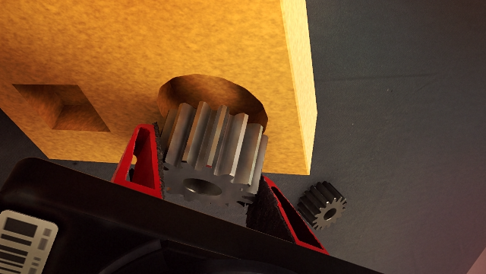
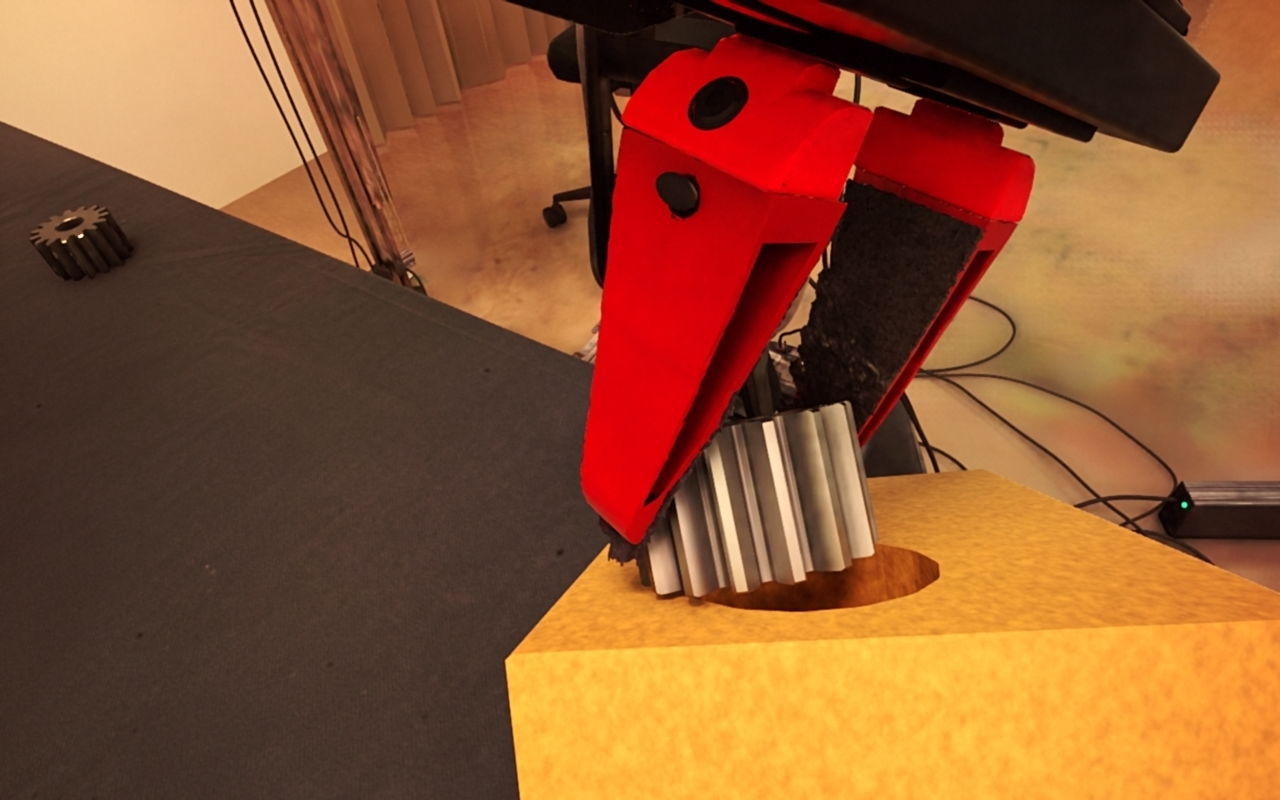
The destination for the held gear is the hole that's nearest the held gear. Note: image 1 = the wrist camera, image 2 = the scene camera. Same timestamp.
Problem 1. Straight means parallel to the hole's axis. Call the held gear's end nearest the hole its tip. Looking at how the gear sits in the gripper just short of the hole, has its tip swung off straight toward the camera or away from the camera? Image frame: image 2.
Its tip has swung 2.1° toward the camera.

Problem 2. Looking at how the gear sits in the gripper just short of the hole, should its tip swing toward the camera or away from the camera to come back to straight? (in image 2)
Its tip should swing 2.1° away from the camera.
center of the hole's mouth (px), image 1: (211,113)
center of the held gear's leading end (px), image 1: (217,130)
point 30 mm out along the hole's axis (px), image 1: (192,178)
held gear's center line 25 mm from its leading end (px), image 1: (201,186)
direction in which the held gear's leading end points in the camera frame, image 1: [0.20, -0.86, 0.46]
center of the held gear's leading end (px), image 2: (758,561)
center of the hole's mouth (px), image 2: (805,570)
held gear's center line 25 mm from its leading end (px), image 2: (730,424)
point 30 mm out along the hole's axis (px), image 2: (788,403)
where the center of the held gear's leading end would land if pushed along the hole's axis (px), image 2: (759,574)
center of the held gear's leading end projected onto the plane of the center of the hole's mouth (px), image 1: (218,125)

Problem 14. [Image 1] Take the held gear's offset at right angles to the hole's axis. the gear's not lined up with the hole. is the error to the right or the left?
to the right

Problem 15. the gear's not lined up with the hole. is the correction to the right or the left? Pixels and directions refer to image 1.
to the left

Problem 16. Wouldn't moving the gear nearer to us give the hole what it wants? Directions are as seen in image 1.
Yes

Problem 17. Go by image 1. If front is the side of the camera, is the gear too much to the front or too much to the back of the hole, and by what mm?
Too much to the back, 7.2 mm.
